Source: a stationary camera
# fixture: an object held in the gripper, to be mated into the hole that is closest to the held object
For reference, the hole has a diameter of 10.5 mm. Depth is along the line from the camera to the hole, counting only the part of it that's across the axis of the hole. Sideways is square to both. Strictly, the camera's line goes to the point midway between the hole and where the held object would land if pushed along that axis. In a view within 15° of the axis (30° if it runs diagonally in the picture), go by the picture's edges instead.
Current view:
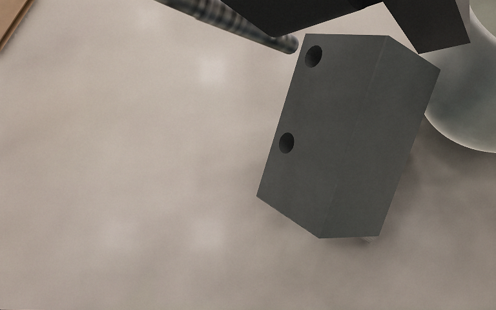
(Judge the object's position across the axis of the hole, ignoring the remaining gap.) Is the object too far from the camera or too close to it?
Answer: Too far from the camera, by 2.6 mm.
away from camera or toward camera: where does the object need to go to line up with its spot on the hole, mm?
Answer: toward camera, 2.6 mm
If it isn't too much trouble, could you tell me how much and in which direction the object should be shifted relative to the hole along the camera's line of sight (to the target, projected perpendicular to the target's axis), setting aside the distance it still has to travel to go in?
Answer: 2.6 mm toward the camera
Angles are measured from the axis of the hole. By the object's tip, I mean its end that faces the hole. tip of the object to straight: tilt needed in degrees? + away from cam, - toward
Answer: +2°
